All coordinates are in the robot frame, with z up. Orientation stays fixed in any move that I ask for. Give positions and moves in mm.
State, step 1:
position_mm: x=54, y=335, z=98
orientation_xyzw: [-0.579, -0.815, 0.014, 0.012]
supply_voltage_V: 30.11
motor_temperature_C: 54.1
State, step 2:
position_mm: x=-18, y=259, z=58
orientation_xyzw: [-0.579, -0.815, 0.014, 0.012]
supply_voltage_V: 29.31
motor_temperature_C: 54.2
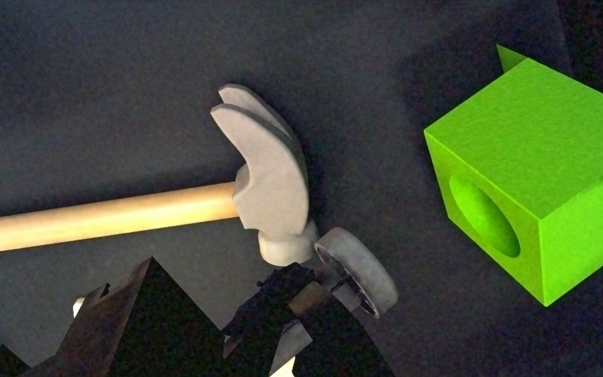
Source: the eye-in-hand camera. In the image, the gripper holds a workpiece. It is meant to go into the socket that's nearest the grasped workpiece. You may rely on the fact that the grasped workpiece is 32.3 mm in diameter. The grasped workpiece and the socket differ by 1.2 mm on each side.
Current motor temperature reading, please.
54.2 C
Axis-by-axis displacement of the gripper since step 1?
x=-72, y=-76, z=-40
